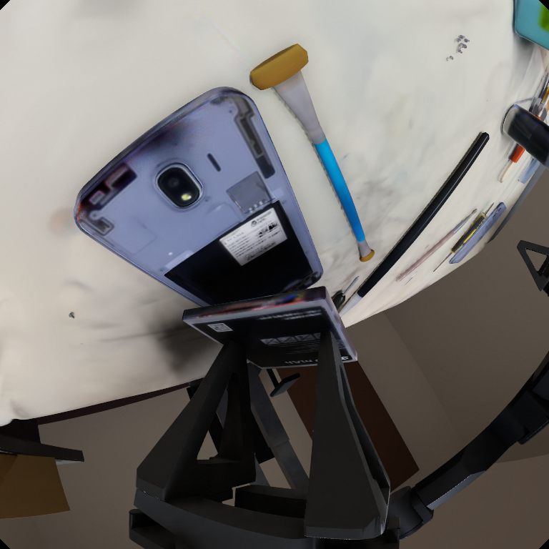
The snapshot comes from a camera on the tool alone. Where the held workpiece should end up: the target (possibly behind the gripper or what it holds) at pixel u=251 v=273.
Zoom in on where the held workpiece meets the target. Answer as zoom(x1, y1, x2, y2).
zoom(100, 120, 420, 440)
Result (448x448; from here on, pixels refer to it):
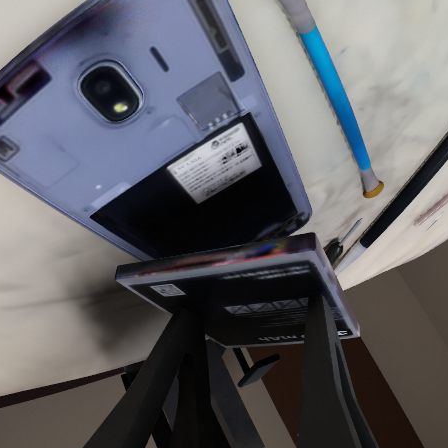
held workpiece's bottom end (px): [256, 303]
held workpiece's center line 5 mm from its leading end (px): [256, 316]
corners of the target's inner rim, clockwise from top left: [87, 217], [251, 110], [298, 213], [188, 279]
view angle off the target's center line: 56.7°
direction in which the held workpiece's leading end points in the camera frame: [0.06, -0.82, 0.57]
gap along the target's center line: 43.1 mm
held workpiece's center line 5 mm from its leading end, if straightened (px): [262, 315]
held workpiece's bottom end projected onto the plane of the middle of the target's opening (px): [210, 212]

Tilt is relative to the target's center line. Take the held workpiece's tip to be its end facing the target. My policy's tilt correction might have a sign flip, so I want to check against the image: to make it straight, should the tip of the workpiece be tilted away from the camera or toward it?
The tip should be tilted toward the camera.

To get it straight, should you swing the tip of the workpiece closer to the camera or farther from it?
closer

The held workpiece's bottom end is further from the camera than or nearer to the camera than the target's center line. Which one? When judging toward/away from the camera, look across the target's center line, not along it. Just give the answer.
nearer

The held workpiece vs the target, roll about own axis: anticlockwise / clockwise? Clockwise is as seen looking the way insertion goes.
anticlockwise

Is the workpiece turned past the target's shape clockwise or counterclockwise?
counterclockwise

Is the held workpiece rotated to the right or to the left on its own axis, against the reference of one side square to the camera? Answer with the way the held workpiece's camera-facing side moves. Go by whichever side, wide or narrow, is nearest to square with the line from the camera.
left

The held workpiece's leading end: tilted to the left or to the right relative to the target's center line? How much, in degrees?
right, 27.2°

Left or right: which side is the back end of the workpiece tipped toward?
Left
